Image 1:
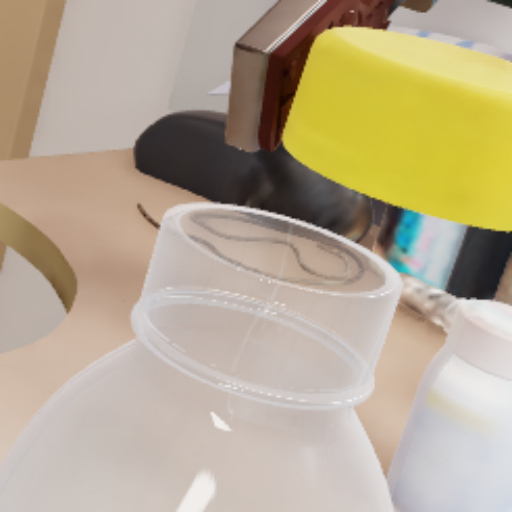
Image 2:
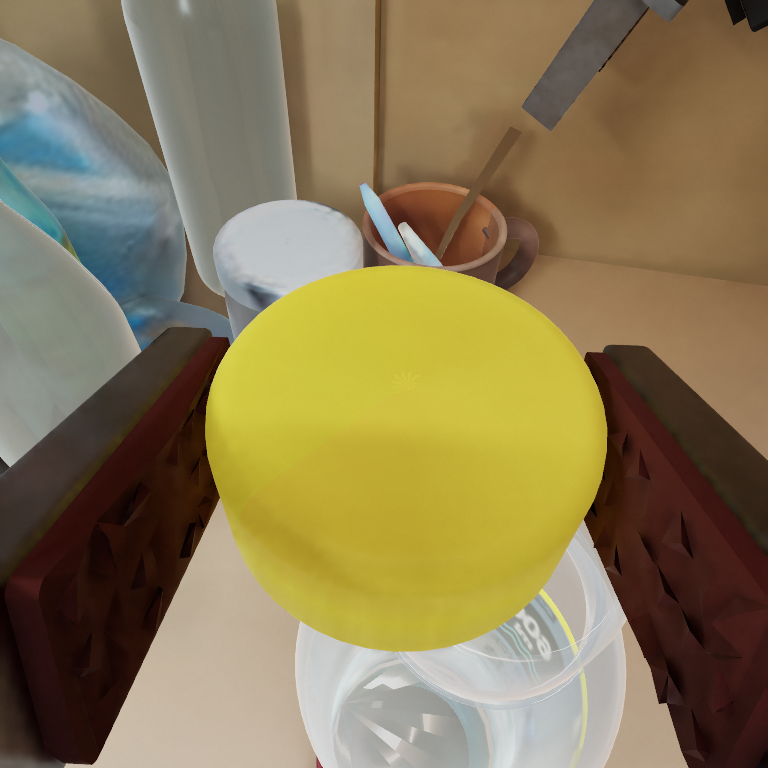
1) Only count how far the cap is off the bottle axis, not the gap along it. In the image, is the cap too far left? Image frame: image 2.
Yes
